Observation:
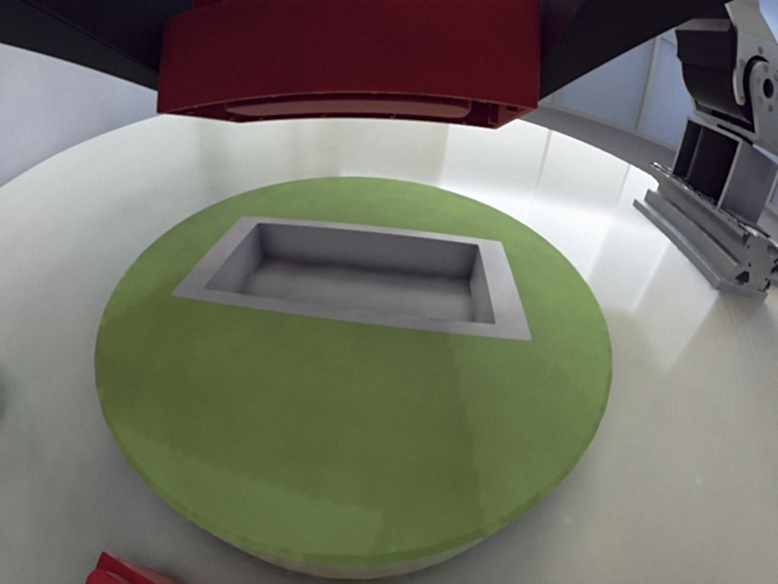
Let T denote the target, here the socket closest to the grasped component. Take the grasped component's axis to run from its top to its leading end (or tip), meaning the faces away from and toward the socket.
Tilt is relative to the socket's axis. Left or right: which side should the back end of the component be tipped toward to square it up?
Left
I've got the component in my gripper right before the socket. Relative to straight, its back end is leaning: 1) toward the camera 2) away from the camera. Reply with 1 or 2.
2
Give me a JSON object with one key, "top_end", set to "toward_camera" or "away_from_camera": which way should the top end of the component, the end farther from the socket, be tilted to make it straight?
{"top_end": "toward_camera"}
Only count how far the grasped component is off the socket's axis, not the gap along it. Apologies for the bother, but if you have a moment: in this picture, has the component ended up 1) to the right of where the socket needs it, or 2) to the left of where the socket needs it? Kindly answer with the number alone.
2
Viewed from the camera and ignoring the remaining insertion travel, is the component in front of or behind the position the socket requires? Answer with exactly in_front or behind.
in_front
